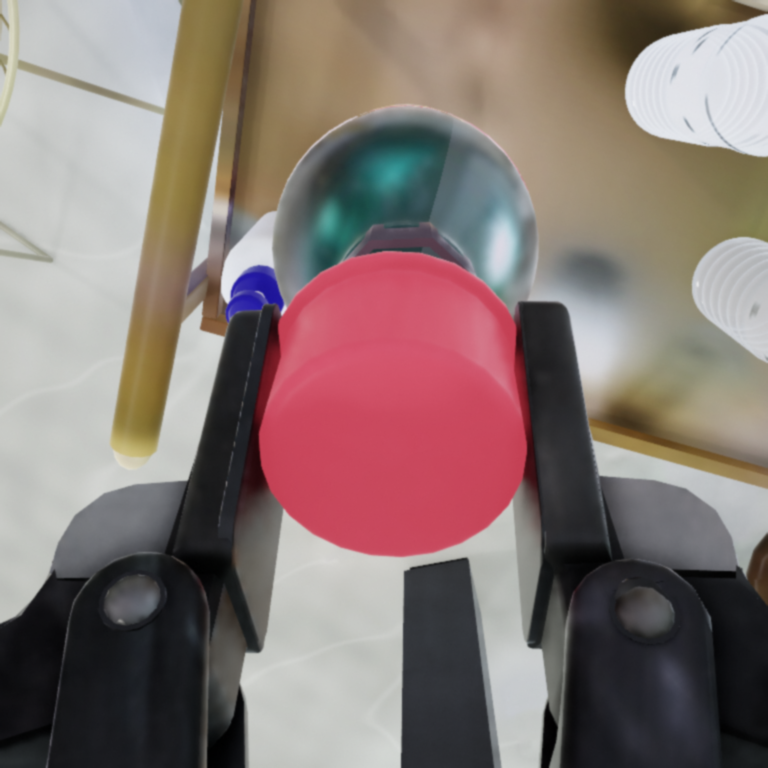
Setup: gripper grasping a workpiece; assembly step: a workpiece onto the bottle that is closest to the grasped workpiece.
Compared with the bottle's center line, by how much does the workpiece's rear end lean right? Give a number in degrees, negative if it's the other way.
-0.5
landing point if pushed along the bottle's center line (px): (400, 313)
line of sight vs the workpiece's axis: 31.1°
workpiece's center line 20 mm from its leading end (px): (391, 458)
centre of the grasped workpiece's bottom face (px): (397, 365)

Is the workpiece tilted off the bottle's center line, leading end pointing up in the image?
yes

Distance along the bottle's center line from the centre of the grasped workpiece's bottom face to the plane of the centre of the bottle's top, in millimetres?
Hard to tell from nearly end-on: probably 16 to 30 mm. A look from the side would settle it.
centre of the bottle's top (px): (404, 313)

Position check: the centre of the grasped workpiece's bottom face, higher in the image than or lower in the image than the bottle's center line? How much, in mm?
0 mm
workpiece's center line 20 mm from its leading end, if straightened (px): (393, 424)
